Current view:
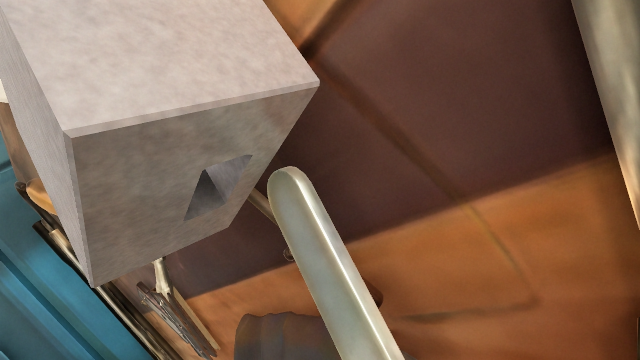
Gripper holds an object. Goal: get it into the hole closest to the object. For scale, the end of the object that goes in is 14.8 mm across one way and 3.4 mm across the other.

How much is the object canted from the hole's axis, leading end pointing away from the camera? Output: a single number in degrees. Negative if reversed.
-2

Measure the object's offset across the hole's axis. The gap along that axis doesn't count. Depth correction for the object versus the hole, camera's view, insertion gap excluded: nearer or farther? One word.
nearer

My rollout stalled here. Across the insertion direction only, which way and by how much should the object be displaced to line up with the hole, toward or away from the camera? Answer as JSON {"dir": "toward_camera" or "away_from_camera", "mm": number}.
{"dir": "toward_camera", "mm": 7.2}
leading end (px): [277, 171]
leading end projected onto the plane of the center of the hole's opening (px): [275, 168]
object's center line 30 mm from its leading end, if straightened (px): [360, 301]
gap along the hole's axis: 0.7 mm
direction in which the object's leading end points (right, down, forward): [-0.46, -0.87, 0.18]
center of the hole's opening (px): [215, 190]

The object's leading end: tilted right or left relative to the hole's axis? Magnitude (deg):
right, 5°

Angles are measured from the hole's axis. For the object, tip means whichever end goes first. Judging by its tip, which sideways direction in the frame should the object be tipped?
Left
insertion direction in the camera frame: [-0.54, -0.82, 0.21]
